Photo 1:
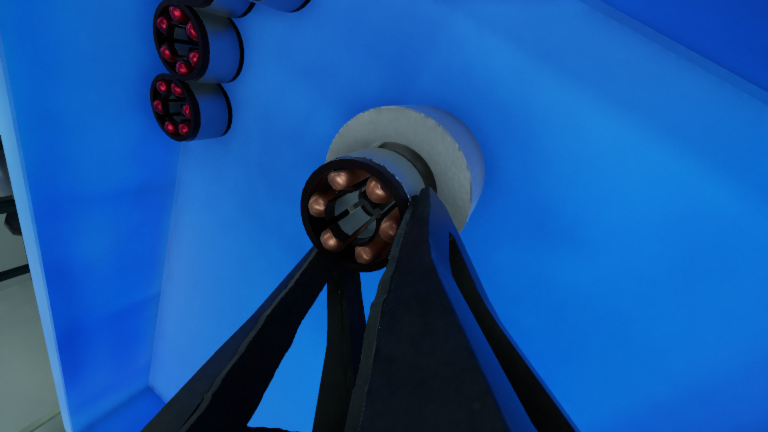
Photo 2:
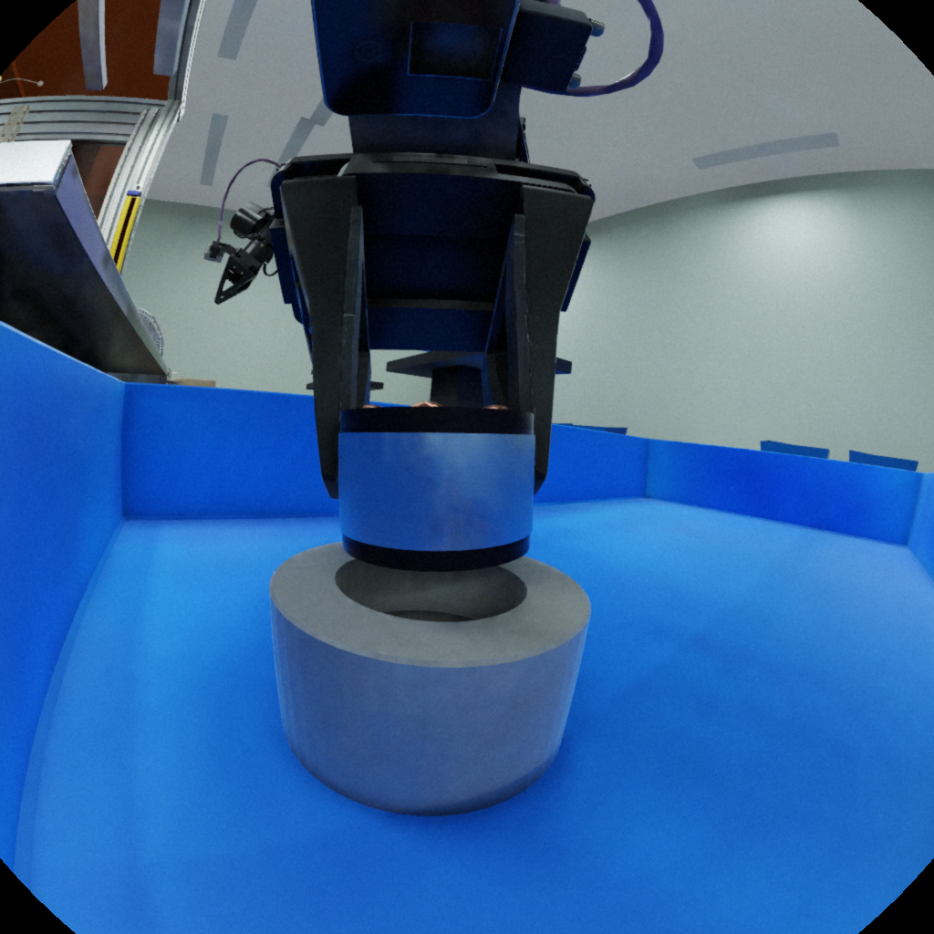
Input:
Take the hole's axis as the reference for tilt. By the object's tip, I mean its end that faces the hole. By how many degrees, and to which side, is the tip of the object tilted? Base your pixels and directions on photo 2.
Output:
4° to the right
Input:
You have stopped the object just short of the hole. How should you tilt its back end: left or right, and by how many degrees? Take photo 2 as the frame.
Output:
Right, 4°
